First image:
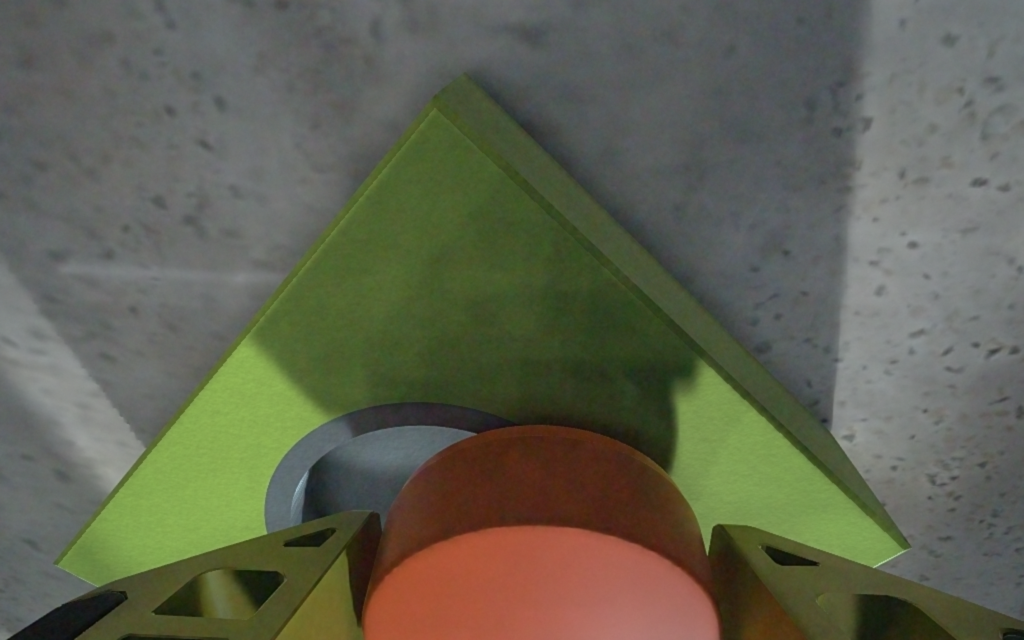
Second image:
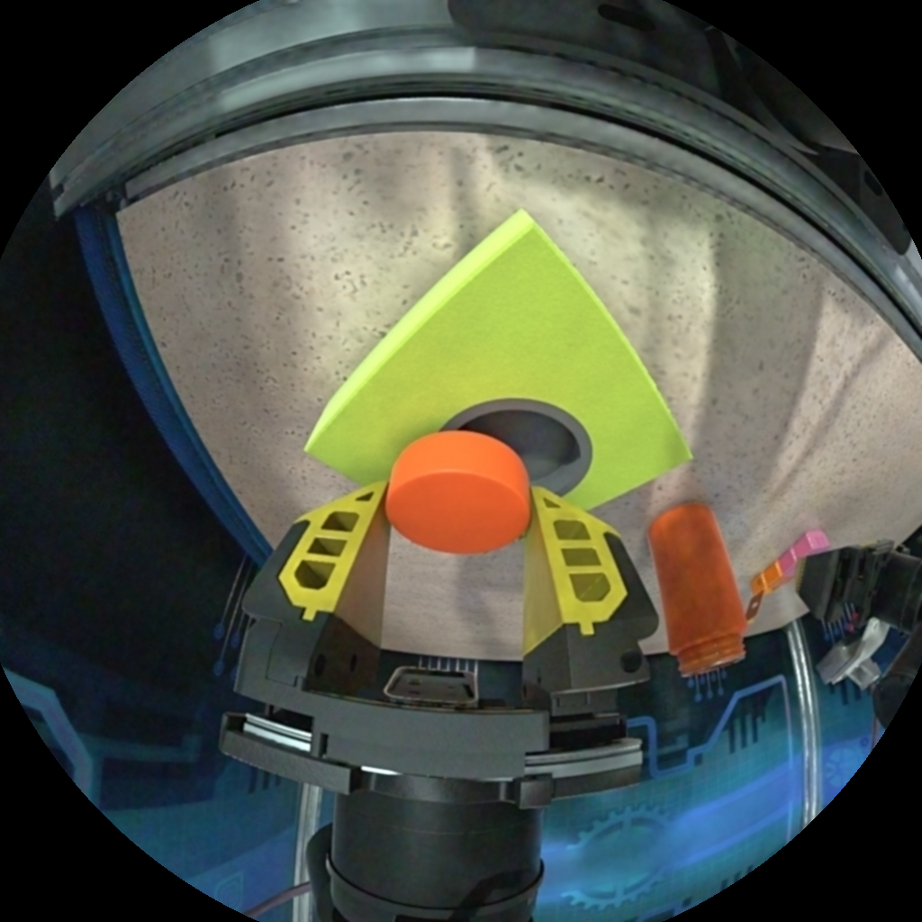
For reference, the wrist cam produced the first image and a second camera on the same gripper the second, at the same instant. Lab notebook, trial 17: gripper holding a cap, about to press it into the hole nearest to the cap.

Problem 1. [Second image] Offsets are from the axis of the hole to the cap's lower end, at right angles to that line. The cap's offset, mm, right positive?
-19.3 mm
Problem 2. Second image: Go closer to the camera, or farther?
Closer.
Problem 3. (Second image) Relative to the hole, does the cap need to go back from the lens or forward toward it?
Forward toward the lens, 5.1 mm.
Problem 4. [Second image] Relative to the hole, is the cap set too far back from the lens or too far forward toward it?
Too far back from the lens, 5.1 mm.
